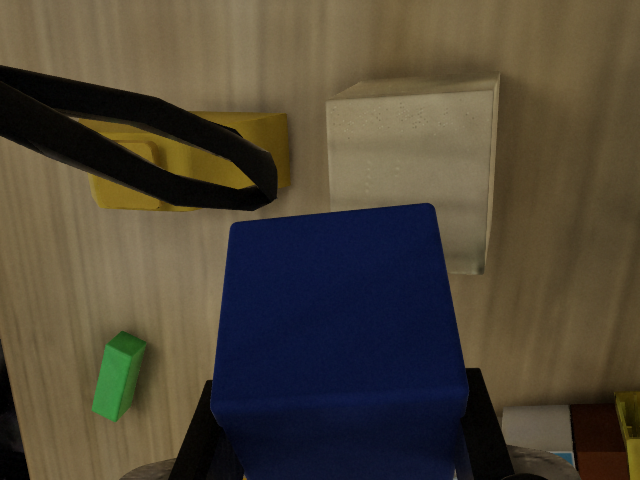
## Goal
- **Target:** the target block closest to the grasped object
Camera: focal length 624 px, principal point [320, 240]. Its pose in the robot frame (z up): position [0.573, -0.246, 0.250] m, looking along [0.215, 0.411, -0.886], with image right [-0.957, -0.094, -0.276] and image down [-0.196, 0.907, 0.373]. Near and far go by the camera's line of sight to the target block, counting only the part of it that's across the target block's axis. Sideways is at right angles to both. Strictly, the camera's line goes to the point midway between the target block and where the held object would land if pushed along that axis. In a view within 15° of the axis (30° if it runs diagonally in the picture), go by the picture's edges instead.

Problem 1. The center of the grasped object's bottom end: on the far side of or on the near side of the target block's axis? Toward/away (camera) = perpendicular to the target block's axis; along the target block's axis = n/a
far side
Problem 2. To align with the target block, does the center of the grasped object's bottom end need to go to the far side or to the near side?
near side
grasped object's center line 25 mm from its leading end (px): [339, 351]
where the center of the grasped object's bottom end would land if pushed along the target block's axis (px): [371, 216]
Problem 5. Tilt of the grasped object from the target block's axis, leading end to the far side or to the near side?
near side
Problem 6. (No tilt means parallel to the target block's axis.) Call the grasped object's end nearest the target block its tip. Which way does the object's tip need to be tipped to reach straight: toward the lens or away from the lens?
Away from the lens, by 19°.
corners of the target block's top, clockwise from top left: [323, 91], [495, 90], [484, 283], [332, 272]
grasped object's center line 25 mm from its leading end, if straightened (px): [311, 316]
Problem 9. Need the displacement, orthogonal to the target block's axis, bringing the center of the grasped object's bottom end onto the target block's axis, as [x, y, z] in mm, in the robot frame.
[-10.2, -11.5, 0.0]
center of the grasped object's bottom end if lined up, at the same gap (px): [379, 242]
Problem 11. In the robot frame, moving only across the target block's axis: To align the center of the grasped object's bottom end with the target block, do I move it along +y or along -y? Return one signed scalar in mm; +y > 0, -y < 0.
-11.5
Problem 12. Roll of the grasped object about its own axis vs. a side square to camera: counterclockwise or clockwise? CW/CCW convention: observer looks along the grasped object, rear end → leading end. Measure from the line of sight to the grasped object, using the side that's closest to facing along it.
counterclockwise
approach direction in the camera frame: [0.28, -0.37, 0.89]
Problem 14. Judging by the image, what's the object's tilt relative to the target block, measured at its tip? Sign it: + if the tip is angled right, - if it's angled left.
-24°
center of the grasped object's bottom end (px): [337, 272]
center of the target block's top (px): [405, 189]
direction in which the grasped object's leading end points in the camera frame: [0.00, -0.76, 0.65]
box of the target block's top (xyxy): [323, 90, 495, 283]
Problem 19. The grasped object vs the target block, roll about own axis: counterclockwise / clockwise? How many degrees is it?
1° clockwise
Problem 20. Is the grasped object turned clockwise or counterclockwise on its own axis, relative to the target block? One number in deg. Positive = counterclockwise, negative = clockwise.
-1
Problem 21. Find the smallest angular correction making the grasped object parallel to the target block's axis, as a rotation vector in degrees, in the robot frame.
[25, 17, 0]
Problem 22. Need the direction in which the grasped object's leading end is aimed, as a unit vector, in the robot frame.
[0.29, -0.42, -0.86]
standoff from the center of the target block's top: 46.4 mm
